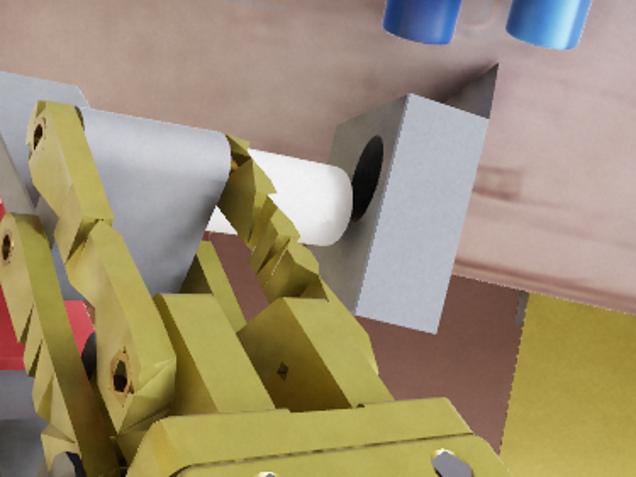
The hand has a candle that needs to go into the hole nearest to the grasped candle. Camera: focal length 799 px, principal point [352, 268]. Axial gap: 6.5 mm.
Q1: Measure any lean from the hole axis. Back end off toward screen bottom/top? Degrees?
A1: Toward screen bottom, 4°
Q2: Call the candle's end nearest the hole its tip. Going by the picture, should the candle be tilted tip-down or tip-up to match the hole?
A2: tip-down
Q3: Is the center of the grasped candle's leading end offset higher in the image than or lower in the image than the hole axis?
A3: lower
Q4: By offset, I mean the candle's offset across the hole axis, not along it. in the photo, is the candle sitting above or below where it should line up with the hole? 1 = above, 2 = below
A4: 2
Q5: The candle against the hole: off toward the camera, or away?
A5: away
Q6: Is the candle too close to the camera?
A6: No.
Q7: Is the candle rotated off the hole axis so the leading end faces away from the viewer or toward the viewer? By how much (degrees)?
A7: 20° away
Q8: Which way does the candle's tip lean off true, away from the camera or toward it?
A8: Away
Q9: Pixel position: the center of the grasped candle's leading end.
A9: [331, 206]
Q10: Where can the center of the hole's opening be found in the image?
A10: [365, 178]
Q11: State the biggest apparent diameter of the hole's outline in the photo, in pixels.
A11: 91
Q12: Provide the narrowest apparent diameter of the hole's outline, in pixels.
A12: 25
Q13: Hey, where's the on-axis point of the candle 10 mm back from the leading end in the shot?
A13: [302, 201]
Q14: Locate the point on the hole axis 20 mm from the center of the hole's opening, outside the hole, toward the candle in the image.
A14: [299, 159]
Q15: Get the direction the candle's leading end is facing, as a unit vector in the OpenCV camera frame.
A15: [0.80, 0.09, 0.59]
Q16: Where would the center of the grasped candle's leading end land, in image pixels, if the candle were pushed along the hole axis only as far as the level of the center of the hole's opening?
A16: [351, 212]
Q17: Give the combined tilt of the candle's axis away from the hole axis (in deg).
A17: 20
